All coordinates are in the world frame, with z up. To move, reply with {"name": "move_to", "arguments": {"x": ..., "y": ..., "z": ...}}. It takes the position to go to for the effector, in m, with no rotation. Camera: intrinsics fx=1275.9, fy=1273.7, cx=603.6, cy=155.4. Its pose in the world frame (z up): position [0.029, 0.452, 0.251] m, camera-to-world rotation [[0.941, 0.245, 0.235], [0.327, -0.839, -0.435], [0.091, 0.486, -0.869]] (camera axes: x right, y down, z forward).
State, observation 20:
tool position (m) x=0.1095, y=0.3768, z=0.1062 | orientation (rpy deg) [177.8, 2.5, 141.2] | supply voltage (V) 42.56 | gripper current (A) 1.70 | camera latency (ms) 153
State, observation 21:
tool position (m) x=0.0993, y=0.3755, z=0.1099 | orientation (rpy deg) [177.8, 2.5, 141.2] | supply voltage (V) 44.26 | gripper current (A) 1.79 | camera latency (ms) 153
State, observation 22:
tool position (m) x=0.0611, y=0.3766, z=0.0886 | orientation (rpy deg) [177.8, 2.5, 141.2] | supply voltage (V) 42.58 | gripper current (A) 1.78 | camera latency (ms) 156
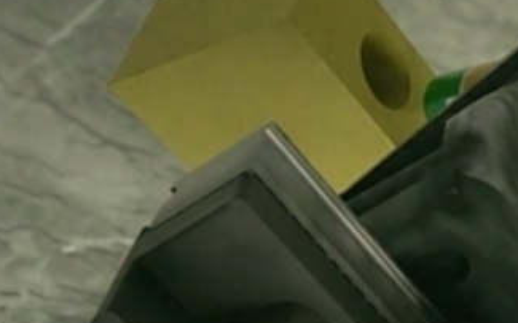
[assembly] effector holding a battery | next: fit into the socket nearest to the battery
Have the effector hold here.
{"name": "move_to", "arguments": {"x": 0.0611, "y": 0.3766, "z": 0.0886}}

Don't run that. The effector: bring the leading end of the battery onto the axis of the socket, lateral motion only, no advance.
{"name": "move_to", "arguments": {"x": 0.0568, "y": 0.3826, "z": 0.0846}}

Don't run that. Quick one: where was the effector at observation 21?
x=0.0993, y=0.3755, z=0.1099

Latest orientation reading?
[177.8, 2.5, 141.2]

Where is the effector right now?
x=0.0611, y=0.3766, z=0.0886
